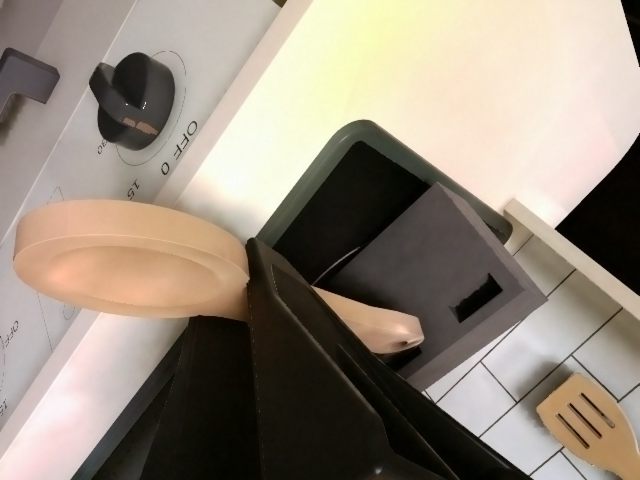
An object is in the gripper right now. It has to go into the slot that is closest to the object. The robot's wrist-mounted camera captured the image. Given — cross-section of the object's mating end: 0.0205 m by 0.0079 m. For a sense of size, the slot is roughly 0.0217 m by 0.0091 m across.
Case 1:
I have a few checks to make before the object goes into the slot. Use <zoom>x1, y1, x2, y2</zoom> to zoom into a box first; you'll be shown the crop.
<zoom>340, 260, 520, 440</zoom>
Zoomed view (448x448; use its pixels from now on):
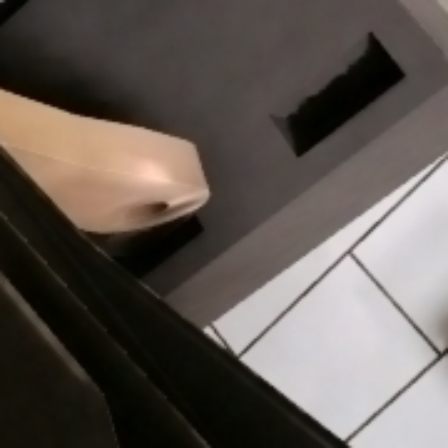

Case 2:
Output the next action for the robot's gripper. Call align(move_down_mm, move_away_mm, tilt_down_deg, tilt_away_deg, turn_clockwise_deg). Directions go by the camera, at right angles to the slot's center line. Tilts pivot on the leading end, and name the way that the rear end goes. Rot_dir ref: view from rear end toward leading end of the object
align(8.1, 9.0, 5, 1, -15)

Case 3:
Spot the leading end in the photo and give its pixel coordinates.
[169, 195]

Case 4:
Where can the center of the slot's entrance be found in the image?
[144, 243]

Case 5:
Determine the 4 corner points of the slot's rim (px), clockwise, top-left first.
[87, 255], [176, 184], [204, 230], [112, 300]

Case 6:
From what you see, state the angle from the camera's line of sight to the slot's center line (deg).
30 degrees

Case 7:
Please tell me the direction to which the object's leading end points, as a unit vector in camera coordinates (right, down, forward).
[0.60, 0.28, 0.75]

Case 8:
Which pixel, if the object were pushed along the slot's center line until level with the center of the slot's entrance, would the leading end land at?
[192, 198]

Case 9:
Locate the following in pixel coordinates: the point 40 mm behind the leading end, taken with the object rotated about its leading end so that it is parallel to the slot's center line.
[29, 180]

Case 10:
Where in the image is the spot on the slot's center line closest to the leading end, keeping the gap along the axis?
[119, 242]
